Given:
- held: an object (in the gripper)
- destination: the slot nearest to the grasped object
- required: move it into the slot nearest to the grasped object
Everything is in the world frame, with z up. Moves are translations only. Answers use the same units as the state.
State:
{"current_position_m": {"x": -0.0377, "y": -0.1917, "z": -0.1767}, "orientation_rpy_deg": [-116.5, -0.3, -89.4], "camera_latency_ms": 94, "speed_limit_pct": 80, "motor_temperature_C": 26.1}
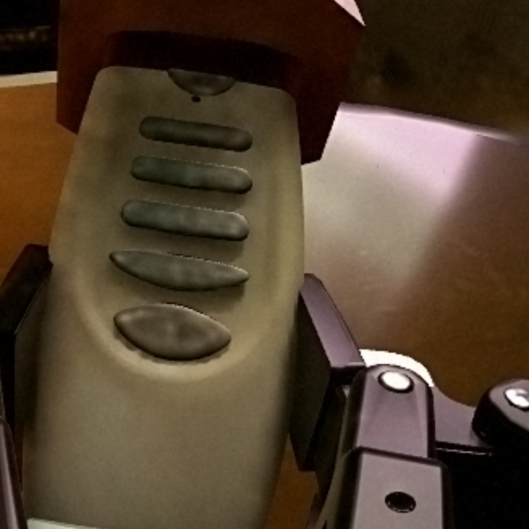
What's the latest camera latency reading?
94 ms

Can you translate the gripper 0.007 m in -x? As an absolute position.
{"x": -0.0447, "y": -0.1917, "z": -0.1767}
